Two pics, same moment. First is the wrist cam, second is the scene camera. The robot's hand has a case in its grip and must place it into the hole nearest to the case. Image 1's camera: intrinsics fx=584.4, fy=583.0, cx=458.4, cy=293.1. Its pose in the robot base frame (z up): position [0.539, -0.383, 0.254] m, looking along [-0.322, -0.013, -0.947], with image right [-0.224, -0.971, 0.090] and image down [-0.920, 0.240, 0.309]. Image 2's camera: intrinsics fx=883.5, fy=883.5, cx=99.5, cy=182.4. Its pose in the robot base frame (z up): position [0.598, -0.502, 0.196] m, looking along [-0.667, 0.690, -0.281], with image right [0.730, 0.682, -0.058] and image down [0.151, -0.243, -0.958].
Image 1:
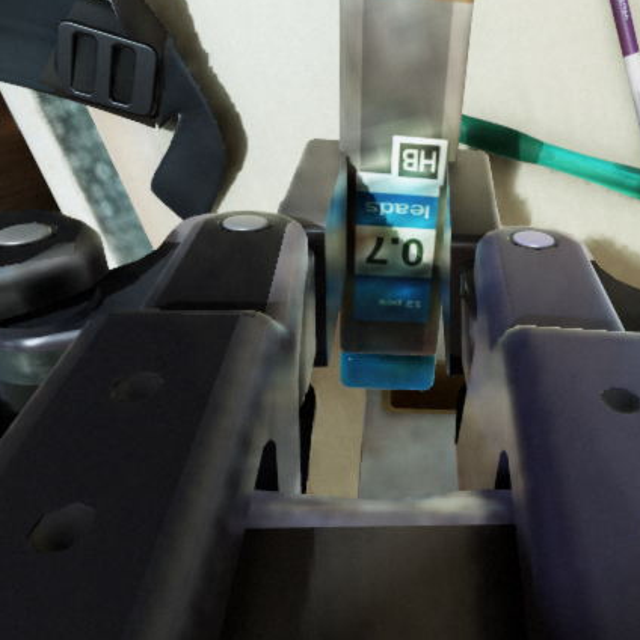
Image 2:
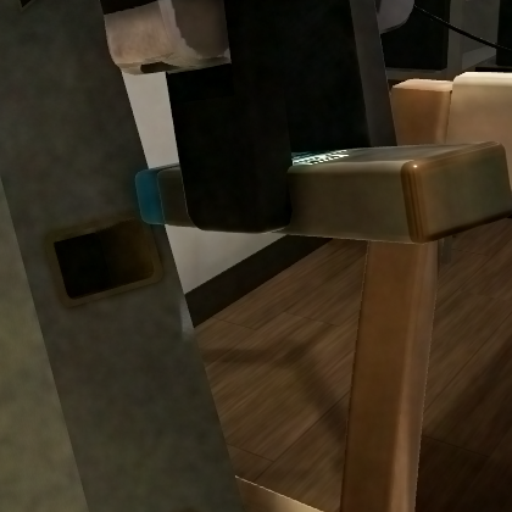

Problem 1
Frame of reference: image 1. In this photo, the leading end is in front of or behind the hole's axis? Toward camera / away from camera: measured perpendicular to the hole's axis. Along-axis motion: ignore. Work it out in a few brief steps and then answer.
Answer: Image 1: leading end at (387, 375), hole at (436, 386)
Image 2: leading end at (173, 189), hole at (105, 257)
Let g be the gap along the axis, d the offset away from image 1's camera, and s the offset to the right in image 1
s ≈ -11.1 mm
In image 1 it looks 0.6 mm out along the axis: 0.63 g + 0.78 d + 0.05 s = 0.6
In image 2 it looks -9.3 mm across the axis (down is positive): 0.99 d - 0.12 s = -9.3
Solving: g = 15.1 mm, d = -10.7 mm
So: in front
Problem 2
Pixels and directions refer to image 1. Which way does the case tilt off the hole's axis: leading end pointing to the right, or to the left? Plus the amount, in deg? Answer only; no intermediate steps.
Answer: right, 1 degree
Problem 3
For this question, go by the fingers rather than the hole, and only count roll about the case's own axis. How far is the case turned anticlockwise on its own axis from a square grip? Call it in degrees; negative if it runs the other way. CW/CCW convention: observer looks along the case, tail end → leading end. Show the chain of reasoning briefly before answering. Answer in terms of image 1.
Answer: Across its leading end, its midline runs from (341, 374) to (431, 377)
Square in the fingers, that would run from (341, 374) to (431, 377)
So it's rolled about 0°
So: 0
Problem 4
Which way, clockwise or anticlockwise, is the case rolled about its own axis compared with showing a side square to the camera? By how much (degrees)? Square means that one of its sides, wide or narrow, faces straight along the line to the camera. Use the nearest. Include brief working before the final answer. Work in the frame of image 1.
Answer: Across its leading end, its midline runs from (341, 374) to (431, 377)
Square to the camera, that would run from (341, 374) to (431, 377)
So it's rolled about 0°
So: 0 degrees
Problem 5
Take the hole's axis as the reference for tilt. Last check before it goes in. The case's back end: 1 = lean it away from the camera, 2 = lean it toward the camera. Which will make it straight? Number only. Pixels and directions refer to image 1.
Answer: 2
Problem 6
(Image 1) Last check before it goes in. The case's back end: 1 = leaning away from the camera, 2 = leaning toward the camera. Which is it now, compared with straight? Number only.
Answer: 1
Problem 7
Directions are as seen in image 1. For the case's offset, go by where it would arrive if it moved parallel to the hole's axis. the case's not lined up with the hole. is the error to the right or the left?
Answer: to the left
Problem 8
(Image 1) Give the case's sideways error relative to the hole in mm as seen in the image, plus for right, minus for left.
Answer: -11.1 mm
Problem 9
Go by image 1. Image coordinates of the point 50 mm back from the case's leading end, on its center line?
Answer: (399, 138)
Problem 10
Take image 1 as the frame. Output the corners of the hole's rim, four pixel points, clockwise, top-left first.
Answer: (391, 362), (478, 365), (482, 410), (390, 408)
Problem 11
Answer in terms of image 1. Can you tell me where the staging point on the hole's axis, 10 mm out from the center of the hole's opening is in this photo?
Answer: (440, 358)
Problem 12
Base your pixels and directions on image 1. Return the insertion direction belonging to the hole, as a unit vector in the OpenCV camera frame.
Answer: [-0.12, 0.73, 0.67]
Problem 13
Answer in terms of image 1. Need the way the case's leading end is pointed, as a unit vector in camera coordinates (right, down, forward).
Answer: [-0.10, 0.85, 0.51]
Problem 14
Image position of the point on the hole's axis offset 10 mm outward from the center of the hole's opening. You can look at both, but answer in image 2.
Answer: (125, 251)
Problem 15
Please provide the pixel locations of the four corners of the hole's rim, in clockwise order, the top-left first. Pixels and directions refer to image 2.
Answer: (51, 237), (139, 215), (156, 276), (69, 301)
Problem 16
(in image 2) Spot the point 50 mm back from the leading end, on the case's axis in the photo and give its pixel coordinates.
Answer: (342, 190)
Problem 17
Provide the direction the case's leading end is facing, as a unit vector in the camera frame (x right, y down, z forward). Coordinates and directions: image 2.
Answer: [-0.46, 0.00, 0.89]
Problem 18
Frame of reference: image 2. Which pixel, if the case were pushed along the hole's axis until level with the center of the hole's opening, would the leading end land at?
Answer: (140, 202)
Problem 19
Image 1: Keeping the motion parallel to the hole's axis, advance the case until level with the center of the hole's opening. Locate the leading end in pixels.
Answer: (384, 418)
